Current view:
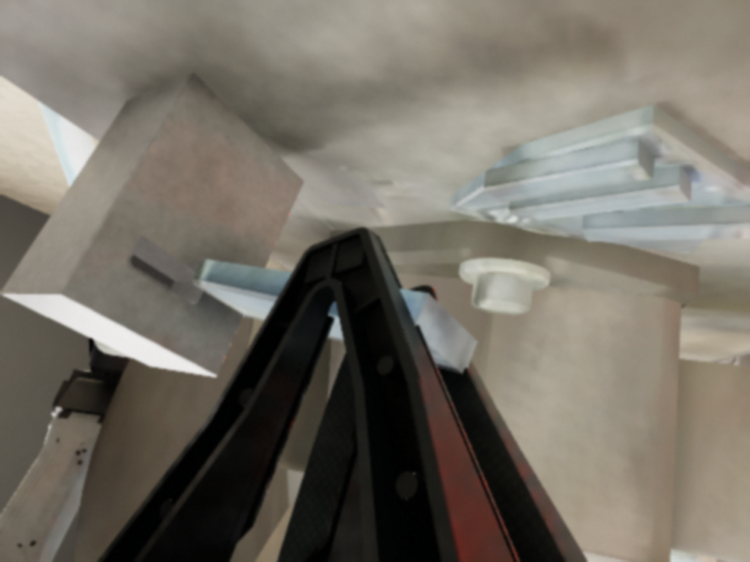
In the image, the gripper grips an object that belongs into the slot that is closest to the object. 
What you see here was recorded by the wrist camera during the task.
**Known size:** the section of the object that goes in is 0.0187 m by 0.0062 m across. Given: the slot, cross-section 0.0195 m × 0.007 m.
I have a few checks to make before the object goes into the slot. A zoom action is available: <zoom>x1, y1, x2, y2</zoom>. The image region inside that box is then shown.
<zoom>40, 120, 420, 500</zoom>
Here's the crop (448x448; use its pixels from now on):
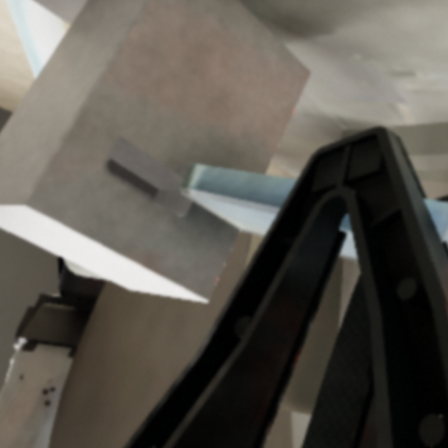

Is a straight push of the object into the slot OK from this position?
No. Swing the object's back end 7° toward the top of the picture and 2° to the far side, pivoting on its leading end. Move the object 4.2 mm toward the top of the picture and 12.2 mm to the near side. Then push it straight in.

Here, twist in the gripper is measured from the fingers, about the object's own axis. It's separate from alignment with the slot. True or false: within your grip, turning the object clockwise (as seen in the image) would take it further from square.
True

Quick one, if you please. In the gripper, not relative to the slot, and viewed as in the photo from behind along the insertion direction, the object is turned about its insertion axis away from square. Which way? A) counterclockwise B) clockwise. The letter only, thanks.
B

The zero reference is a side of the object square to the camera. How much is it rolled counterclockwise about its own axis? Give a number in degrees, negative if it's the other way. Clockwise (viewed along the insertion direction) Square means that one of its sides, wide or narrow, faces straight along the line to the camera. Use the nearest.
-17
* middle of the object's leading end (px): (219, 199)
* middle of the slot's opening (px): (153, 179)
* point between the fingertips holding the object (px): (396, 184)
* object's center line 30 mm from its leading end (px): (320, 221)
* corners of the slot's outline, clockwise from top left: (119, 135), (199, 188), (184, 219), (100, 167)
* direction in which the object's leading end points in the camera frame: [-0.75, -0.12, 0.65]
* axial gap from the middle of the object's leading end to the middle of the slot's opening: 3.8 mm
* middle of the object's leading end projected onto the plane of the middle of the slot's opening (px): (208, 199)
